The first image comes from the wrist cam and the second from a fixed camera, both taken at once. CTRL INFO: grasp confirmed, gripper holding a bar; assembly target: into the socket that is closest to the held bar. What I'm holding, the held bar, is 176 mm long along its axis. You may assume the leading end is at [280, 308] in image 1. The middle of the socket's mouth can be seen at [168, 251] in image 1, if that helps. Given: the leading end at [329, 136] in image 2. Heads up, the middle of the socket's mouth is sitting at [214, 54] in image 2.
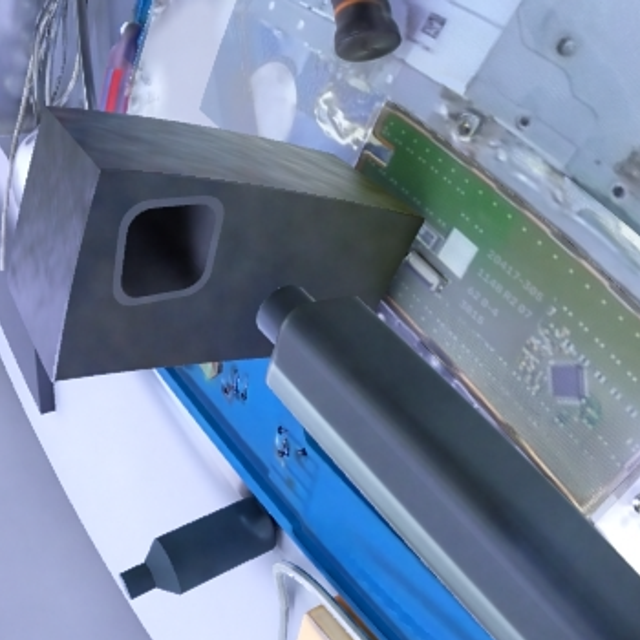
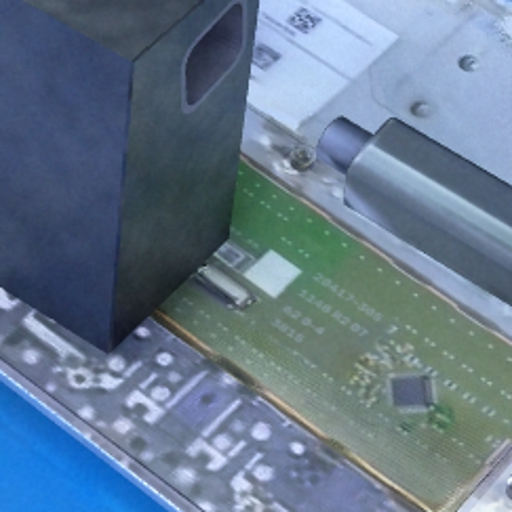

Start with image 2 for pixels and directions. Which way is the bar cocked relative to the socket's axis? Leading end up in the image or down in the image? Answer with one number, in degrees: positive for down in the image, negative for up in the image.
-1.7

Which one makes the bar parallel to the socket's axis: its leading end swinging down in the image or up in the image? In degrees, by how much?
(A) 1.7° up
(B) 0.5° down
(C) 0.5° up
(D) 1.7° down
D

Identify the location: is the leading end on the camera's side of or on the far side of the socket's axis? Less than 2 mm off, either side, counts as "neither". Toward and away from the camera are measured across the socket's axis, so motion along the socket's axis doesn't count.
Far side

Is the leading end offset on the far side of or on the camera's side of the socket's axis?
Far side
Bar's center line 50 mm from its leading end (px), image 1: [488, 523]
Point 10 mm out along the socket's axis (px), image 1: [190, 276]
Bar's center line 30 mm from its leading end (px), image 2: [456, 213]
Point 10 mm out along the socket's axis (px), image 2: [255, 77]
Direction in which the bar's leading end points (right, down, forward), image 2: [-0.77, -0.52, 0.37]
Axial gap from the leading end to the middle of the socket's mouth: 26.3 mm
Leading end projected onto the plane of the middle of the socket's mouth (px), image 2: [220, 76]
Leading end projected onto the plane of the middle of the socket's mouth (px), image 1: [210, 237]

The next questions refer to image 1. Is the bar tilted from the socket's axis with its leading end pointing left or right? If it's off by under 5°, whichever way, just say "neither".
neither
